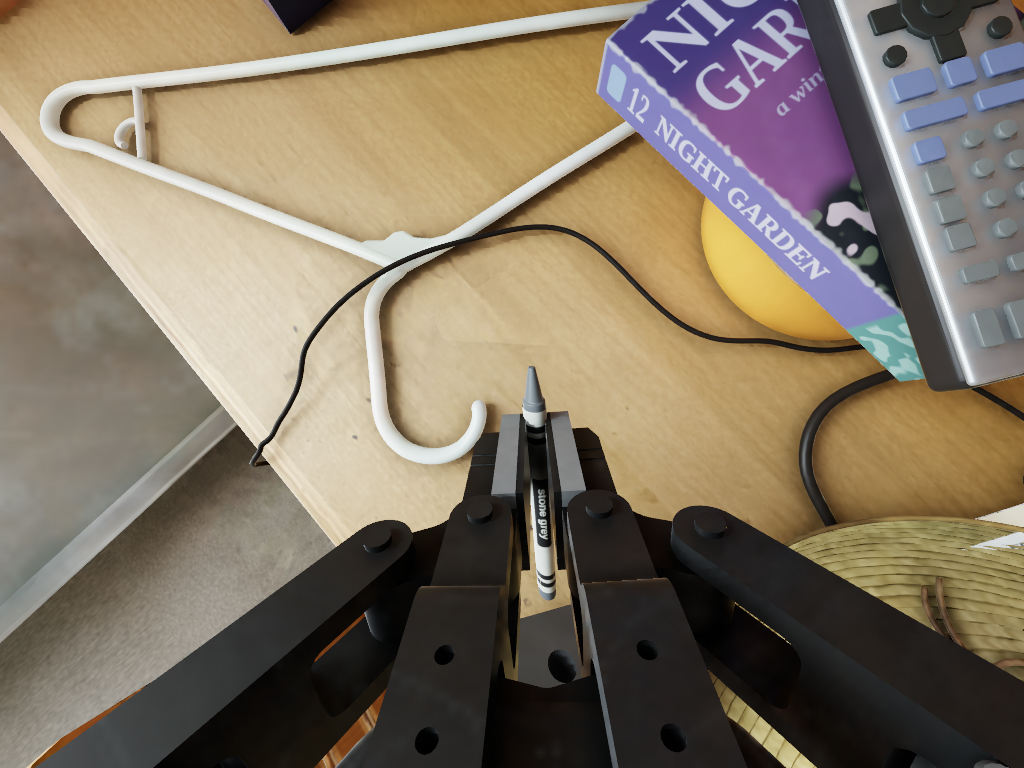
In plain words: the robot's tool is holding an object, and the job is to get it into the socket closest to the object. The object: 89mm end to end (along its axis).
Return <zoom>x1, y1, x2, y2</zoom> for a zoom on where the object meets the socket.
<zoom>450, 480, 710, 740</zoom>
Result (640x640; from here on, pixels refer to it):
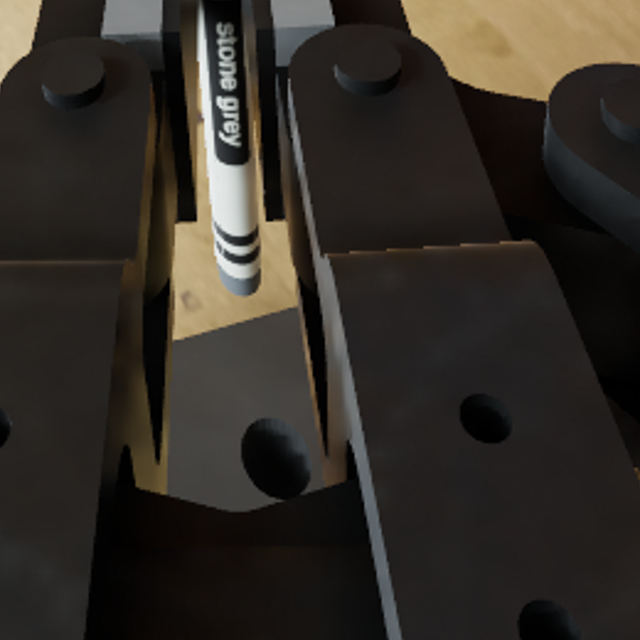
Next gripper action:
Tilt the object's rear end 6° away from the viewer, pivoting on its leading end. Shift the object 3.5 mm to the right and 9.3 mm toward the viewer. Then slide it straight in.
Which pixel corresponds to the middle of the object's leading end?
x=239, y=276
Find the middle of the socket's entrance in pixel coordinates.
x=276, y=457
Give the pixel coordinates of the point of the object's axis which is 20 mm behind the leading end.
x=232, y=178
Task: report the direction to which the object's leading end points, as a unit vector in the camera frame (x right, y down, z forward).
[0.09, 0.88, 0.47]
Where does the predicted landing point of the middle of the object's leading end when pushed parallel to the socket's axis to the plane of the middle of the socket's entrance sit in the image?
x=248, y=398
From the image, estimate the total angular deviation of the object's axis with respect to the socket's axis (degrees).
6
